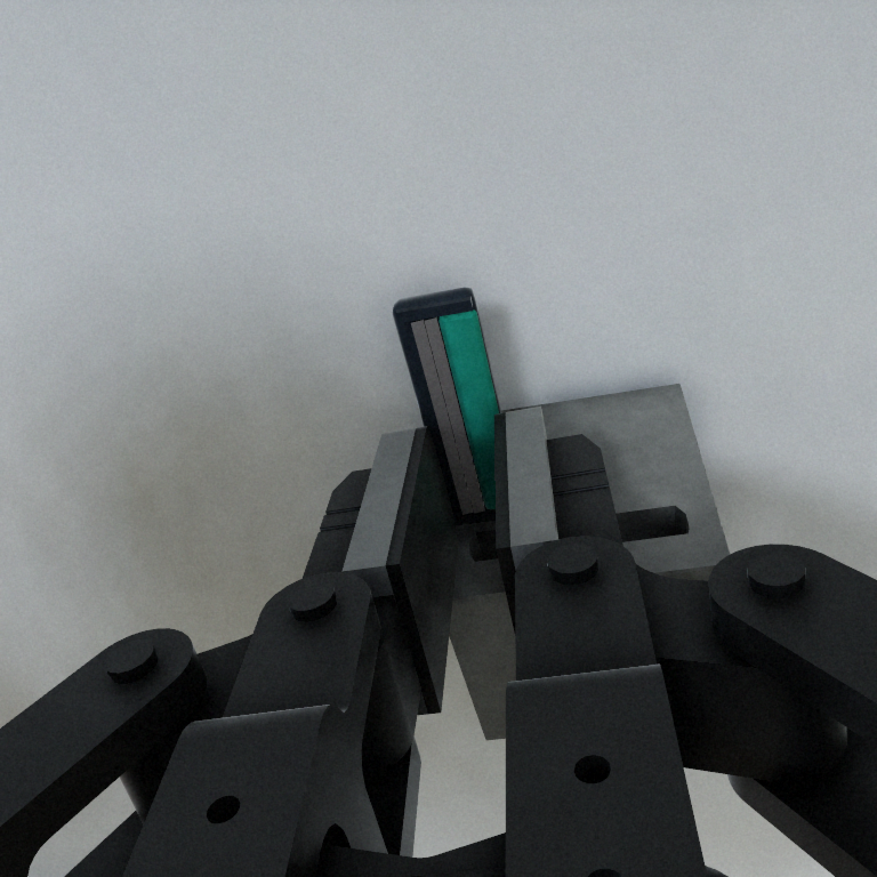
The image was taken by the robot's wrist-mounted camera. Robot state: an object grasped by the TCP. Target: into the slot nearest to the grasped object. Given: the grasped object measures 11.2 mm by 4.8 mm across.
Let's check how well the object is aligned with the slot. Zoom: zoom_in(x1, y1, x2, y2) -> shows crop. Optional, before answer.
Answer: zoom_in(360, 240, 720, 600)
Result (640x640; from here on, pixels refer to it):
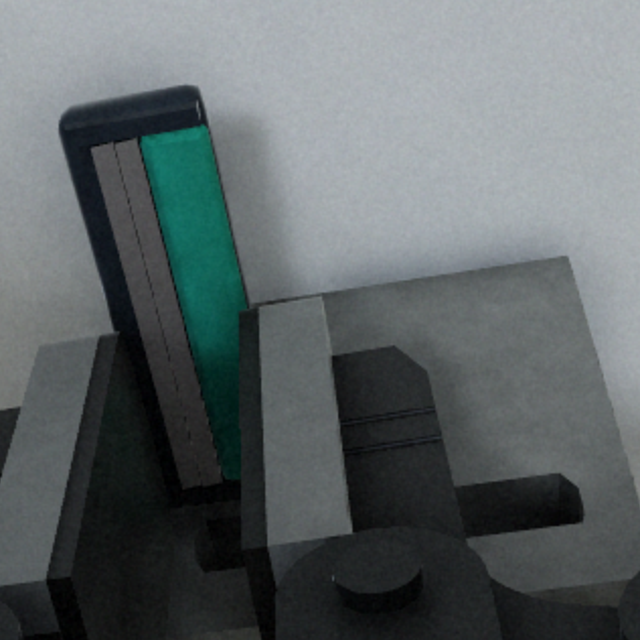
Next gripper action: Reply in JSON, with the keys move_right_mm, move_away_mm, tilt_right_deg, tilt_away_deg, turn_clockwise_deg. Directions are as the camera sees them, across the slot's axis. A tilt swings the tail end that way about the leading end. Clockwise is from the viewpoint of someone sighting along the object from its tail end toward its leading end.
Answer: {"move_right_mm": 2.0, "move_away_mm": -3.3, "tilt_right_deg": 0, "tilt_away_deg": -10, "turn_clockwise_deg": -2}
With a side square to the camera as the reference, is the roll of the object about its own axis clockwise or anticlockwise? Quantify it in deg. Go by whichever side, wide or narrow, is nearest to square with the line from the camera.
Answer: 10 degrees clockwise
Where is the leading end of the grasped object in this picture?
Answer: (224, 486)
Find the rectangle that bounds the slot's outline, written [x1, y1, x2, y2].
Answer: [193, 506, 330, 571]
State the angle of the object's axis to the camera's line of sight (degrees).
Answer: 49
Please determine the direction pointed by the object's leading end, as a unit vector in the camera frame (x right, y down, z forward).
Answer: [0.22, 0.79, 0.58]
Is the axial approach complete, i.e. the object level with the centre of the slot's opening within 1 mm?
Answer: No
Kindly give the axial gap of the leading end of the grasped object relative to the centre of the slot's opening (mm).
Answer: 4.2
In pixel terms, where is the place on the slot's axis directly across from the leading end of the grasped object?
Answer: (254, 509)
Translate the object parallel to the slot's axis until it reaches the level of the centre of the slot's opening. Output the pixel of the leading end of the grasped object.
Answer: (231, 515)
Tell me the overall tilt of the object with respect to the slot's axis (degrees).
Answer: 10
